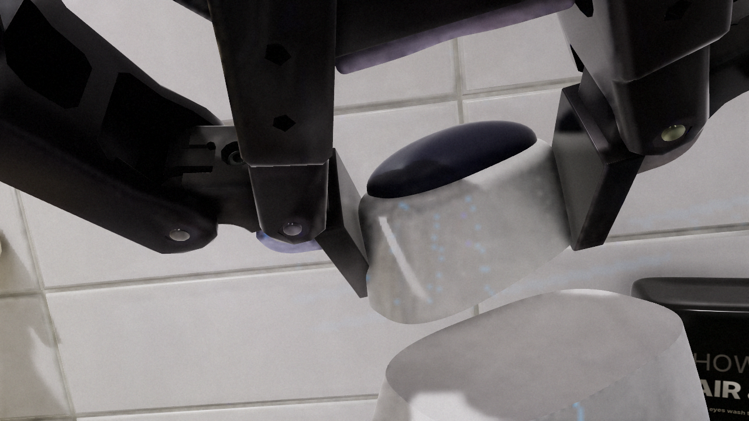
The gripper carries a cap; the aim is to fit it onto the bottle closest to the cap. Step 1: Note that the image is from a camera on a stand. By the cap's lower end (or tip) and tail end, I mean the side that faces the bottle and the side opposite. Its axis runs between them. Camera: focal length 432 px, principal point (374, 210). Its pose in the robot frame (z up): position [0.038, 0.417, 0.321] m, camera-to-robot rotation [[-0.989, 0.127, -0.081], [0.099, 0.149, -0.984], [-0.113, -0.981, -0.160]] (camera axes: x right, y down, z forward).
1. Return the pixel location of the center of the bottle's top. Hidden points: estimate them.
(538, 340)

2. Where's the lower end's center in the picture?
(475, 261)

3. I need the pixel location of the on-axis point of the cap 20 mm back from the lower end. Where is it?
(459, 188)

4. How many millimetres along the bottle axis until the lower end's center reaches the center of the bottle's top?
6.7 mm

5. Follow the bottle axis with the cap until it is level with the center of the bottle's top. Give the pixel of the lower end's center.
(477, 286)

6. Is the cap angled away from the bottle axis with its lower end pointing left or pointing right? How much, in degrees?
6.9 degrees right

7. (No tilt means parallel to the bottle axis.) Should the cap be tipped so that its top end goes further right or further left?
right

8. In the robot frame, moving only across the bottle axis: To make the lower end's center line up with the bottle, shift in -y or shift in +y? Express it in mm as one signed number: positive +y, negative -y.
31.7

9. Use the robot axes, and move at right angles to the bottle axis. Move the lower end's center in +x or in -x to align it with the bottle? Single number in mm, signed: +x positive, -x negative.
-0.8

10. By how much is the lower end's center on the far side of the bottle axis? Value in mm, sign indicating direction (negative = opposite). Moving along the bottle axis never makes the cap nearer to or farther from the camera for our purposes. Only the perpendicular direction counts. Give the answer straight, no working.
29.4

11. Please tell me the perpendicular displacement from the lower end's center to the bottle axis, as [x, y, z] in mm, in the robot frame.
[-0.8, 31.7, 0.0]

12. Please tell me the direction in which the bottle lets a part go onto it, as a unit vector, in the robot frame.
[0.00, 0.00, -1.00]

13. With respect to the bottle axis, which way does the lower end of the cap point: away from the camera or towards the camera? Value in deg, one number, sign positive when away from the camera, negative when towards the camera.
8.9

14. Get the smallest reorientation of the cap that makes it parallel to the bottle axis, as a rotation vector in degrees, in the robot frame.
[6, -10, 0]

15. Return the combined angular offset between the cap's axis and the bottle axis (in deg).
11.2

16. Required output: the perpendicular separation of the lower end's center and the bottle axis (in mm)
31.7
